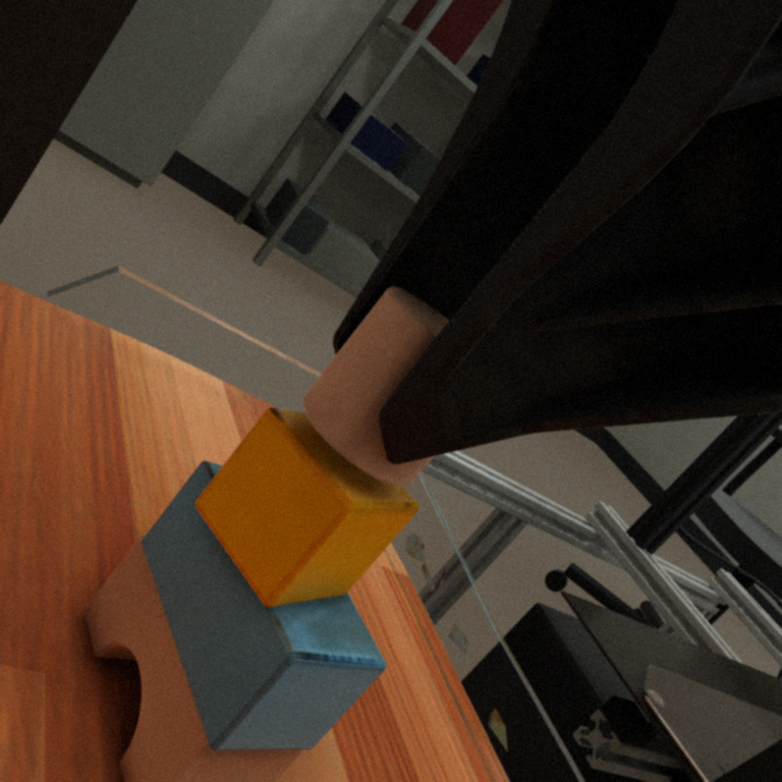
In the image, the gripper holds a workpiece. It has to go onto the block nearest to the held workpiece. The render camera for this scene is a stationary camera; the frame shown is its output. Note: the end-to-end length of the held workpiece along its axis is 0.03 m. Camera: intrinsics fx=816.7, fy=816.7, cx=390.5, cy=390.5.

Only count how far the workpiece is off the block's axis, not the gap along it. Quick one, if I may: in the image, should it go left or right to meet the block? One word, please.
right
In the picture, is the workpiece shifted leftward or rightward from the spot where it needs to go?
It's shifted leftward.
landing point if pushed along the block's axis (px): (343, 456)
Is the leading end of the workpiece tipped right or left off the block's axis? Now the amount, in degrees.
0°
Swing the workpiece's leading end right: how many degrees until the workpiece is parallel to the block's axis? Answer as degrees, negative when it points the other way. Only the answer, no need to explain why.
0
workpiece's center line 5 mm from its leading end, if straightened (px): (371, 422)
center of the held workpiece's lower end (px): (357, 440)
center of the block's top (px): (348, 456)
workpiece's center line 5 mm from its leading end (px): (371, 422)
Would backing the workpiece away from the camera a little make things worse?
No
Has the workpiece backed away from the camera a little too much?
No
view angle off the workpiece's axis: 72°
